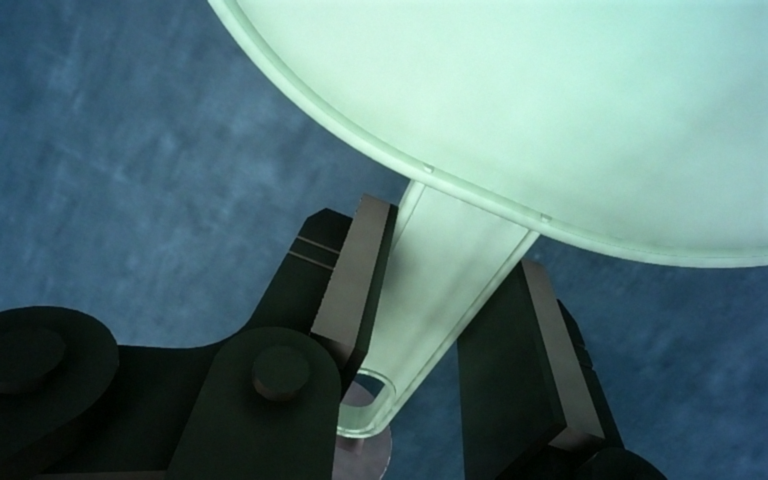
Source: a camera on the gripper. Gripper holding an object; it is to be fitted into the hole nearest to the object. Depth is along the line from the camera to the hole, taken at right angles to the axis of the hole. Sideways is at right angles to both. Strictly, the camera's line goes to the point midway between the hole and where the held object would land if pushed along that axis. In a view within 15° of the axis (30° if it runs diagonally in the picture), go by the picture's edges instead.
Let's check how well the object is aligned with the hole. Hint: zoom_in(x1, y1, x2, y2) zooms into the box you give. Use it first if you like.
zoom_in(160, 140, 500, 480)
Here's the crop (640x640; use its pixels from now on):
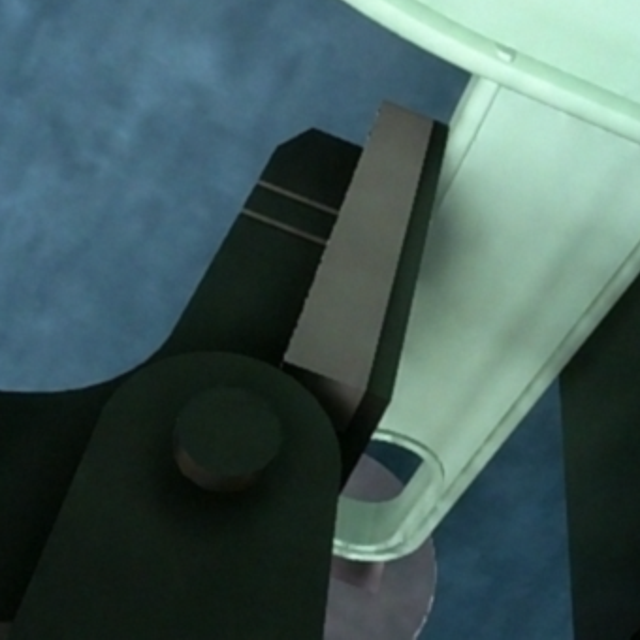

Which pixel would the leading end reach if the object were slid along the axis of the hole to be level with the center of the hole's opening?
(296, 596)

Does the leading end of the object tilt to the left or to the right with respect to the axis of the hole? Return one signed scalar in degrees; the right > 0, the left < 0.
-0.8

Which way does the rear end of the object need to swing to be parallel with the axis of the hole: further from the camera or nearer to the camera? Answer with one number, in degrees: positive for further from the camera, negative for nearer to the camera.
0.5

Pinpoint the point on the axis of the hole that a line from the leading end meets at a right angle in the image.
(360, 479)

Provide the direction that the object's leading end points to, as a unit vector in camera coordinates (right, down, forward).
[-0.36, 0.73, 0.58]

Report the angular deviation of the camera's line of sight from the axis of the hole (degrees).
31.3

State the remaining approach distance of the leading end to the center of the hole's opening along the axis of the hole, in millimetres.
20.5 mm

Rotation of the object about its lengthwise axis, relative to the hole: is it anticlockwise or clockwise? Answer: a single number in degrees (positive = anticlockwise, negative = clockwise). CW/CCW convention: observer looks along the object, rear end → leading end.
1.0

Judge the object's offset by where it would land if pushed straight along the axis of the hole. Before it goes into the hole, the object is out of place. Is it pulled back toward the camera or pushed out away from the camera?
Pulled back

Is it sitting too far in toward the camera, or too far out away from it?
Too far in toward the camera

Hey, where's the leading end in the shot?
(335, 531)

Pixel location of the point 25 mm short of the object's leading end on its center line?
(395, 434)
